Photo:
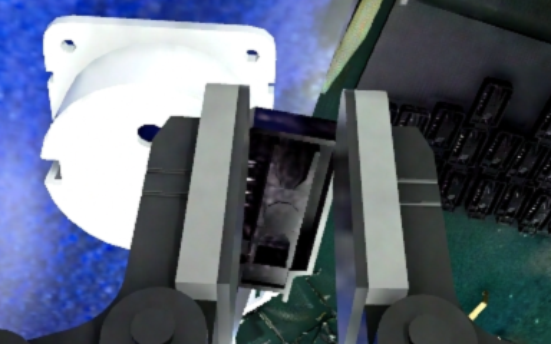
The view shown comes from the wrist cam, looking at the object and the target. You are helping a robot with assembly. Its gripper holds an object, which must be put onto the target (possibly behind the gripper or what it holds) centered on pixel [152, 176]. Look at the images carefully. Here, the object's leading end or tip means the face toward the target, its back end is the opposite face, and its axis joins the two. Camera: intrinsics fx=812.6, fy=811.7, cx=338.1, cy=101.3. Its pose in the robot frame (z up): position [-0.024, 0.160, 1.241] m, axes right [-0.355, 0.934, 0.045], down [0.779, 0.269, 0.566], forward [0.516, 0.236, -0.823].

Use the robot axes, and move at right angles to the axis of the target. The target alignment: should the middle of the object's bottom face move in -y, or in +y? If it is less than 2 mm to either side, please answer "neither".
-y
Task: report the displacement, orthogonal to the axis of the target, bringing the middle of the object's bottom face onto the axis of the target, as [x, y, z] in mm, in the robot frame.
[9.9, -21.7, 0.0]
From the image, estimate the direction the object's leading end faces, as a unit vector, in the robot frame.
[0.12, 0.05, -0.99]
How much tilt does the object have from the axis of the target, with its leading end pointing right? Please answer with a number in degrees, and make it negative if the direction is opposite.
1
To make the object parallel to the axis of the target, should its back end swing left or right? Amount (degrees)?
1 degree right
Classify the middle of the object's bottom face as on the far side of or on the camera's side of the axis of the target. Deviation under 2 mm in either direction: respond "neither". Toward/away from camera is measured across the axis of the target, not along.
Camera's side
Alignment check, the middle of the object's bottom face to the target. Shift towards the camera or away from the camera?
Away
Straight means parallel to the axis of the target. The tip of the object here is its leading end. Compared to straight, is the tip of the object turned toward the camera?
No
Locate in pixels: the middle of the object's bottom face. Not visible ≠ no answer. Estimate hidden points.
[277, 192]
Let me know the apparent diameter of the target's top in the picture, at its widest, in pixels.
220
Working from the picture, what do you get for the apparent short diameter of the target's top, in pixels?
166
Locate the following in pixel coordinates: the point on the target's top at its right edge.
[261, 188]
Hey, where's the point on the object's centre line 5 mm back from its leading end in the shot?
[276, 208]
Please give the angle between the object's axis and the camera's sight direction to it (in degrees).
33
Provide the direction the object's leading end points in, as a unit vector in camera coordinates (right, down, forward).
[-0.04, -0.45, 0.89]
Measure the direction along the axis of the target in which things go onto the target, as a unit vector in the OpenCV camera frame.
[-0.05, -0.57, 0.82]
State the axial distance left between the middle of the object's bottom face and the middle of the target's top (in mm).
7.6
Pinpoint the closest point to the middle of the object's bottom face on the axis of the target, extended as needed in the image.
[146, 203]
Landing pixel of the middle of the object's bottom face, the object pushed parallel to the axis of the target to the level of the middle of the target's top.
[277, 166]
